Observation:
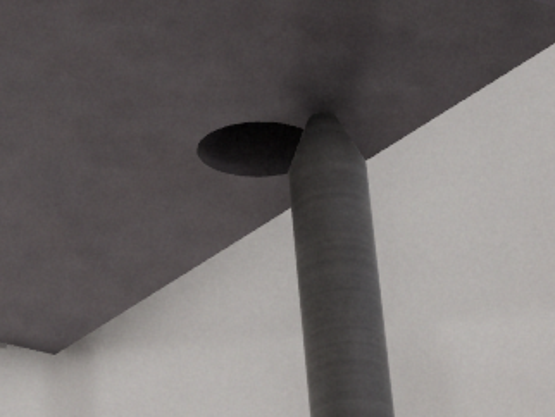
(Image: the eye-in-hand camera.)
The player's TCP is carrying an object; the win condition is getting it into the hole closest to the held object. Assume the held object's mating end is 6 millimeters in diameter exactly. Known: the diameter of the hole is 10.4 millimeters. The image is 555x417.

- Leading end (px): [321, 116]
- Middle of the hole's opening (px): [258, 150]
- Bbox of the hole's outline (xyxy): [197, 121, 321, 176]
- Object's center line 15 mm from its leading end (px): [338, 280]
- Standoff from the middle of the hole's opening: 0.4 mm
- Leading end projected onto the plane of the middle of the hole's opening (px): [321, 111]
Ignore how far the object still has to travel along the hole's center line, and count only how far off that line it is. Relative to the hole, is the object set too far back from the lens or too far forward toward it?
Too far forward toward the lens, 6.7 mm.
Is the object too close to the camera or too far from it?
Too close
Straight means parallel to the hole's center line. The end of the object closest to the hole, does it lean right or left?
It leans left.
